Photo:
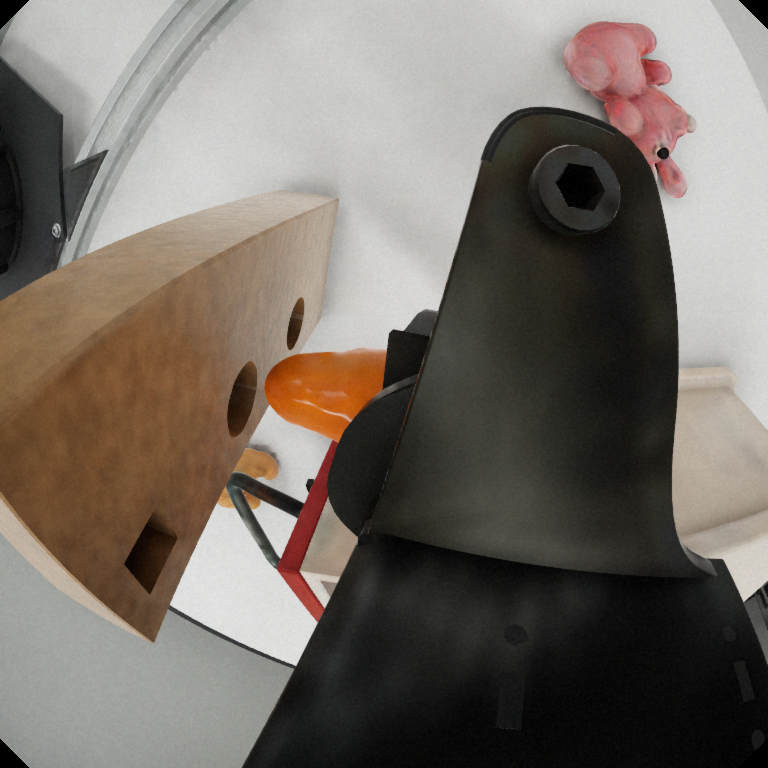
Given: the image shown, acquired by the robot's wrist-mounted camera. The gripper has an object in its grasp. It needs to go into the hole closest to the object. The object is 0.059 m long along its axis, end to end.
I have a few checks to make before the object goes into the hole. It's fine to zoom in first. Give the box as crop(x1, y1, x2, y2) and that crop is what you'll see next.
crop(180, 240, 400, 460)
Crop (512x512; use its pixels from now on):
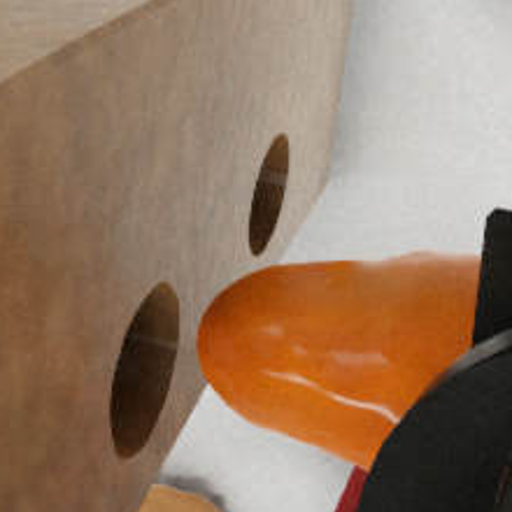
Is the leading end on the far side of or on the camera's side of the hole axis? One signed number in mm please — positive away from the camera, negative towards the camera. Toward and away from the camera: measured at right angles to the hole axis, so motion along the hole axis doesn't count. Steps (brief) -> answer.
Leading end at [197, 332], hole at [146, 371]
Gap along the axis ≈ 6.4 mm
Pushed straight in, it lands at [139, 317]
Its miss has a component of 19.4 px towards the camera
Scale that way ≈ 3.28 px/mm
Offset = 19.4 / 3.28 = 5.9 mm
Answer: -5.9
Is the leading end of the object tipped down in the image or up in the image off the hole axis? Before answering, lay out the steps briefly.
Leading end at [197, 332]
20 mm back along its center line: [397, 367]
If it were straight, that would be at [395, 380]
The difference has a component of 14.3 px up in the image
At about 10.31 px/mm, that's 14.3 / 10.31 = 1.4 mm
Its tail end leans asin(1.4 / 20) = 4° that way, so its leading end points down in the image
Answer: Down
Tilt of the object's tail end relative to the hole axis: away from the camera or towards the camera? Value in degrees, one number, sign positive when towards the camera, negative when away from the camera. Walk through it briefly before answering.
If it were straight, the object would be seen about 73° from end-on
It's seen about 82° from end-on
Its tail end leans 82 - 73 = 9° away from the camera, so its leading end points towards the camera
Answer: -9
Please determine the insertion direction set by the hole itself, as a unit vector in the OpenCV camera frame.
[-0.97, -0.23, -0.03]
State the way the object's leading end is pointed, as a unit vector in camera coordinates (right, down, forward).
[-0.97, -0.17, -0.19]
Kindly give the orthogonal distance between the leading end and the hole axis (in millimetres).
7.8
